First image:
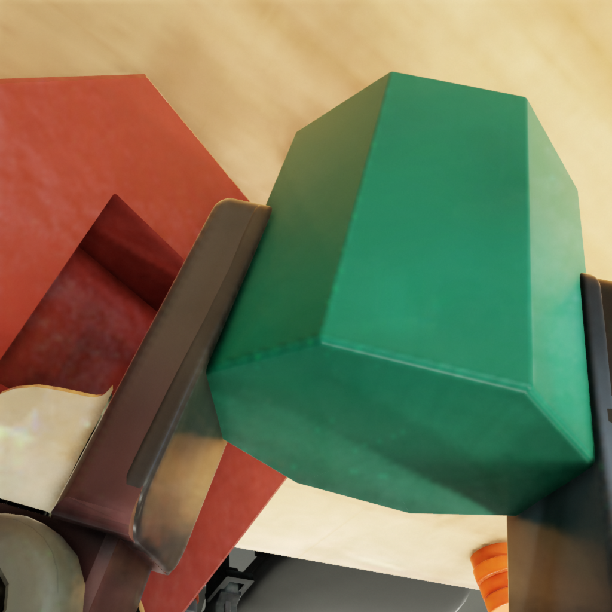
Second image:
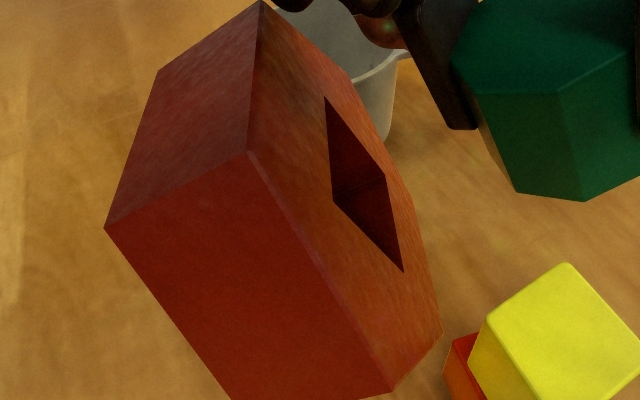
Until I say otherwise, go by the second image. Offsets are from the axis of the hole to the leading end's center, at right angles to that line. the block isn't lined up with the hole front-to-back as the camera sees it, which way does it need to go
back, away from the camera
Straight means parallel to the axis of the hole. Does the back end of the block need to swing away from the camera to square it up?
No
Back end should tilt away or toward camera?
toward
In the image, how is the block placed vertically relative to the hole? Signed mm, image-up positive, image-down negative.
+0.7 mm
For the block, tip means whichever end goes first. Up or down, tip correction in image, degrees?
Up 6°
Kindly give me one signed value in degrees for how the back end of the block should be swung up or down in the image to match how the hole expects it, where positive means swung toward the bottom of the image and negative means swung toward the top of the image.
+6°
